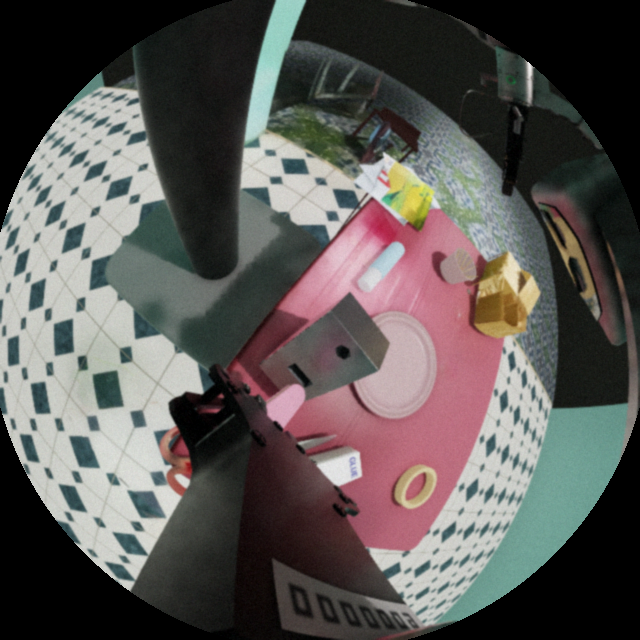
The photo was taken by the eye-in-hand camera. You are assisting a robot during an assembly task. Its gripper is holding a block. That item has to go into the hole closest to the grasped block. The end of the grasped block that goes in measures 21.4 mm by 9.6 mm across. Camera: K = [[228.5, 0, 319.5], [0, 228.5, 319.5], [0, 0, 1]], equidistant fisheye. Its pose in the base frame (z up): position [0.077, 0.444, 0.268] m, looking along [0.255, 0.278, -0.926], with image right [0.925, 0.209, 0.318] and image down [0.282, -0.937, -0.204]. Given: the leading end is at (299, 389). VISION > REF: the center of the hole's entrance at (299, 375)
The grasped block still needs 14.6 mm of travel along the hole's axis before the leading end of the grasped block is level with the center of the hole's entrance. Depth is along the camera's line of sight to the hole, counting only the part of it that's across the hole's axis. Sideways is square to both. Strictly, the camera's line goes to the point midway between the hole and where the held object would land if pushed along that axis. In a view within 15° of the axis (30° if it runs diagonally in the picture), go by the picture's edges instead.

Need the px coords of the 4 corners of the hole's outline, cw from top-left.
(286, 367), (294, 362), (313, 384), (304, 387)
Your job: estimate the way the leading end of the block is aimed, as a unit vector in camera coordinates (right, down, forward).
[0.50, -0.36, 0.78]
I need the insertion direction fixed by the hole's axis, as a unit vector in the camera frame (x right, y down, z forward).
[0.44, -0.42, 0.79]
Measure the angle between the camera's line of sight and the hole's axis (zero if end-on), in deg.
51
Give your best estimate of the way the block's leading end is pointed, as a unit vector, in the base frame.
[0.57, 0.66, -0.49]
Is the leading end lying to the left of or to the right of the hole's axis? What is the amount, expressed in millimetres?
7.0 mm right
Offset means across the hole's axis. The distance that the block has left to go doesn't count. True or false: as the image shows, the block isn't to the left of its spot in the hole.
True
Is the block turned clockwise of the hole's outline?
Yes.
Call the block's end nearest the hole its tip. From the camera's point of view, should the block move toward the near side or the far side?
Toward the far side.
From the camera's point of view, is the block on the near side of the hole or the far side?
The near side.
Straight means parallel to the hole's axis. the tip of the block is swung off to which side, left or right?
right
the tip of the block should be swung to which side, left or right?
left
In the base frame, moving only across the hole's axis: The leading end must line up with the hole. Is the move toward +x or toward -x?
-x
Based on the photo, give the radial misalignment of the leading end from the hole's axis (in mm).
8.4
